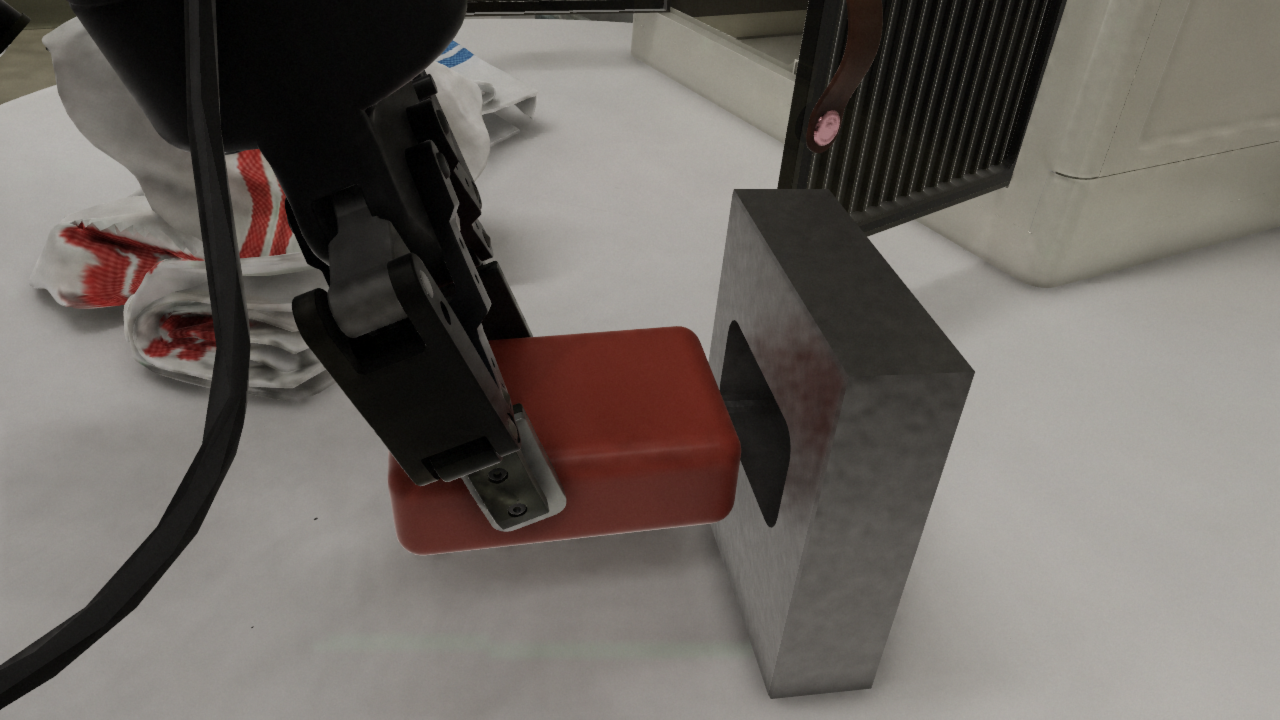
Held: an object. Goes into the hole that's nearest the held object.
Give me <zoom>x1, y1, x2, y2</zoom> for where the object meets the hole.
<zoom>440, 270, 830, 660</zoom>
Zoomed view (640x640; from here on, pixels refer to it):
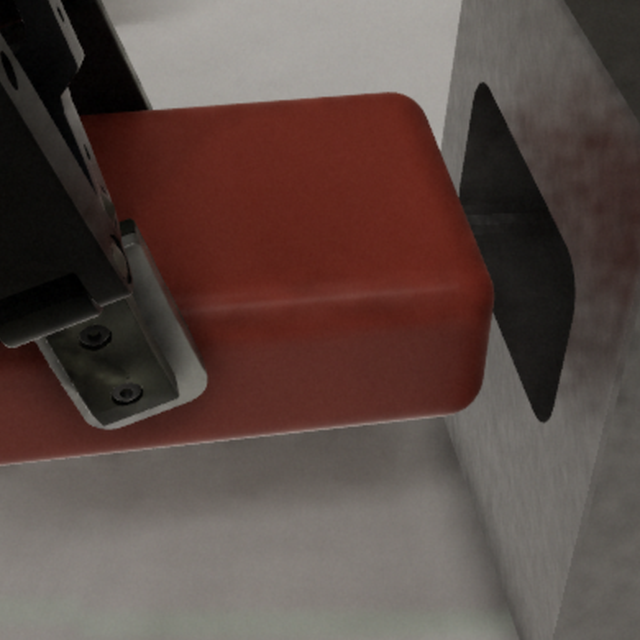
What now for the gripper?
Swing the object's back end 3° up in the image, pivoting on its leading end. Roll it 3° counterclockwise, as seen from its back end. Move the object 4 mm towards the camera. Then guide it straight in.
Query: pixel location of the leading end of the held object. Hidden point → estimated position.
[454, 242]
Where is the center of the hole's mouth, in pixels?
[510, 244]
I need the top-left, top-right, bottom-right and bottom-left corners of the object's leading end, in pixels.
[424, 97], [502, 288], [486, 402], [415, 205]
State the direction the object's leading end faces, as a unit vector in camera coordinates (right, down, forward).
[0.98, -0.08, 0.17]
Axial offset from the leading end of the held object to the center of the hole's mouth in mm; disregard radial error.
10 mm
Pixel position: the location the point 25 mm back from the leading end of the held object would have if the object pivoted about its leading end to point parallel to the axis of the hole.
[327, 248]
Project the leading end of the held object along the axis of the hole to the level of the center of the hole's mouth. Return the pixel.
[504, 240]
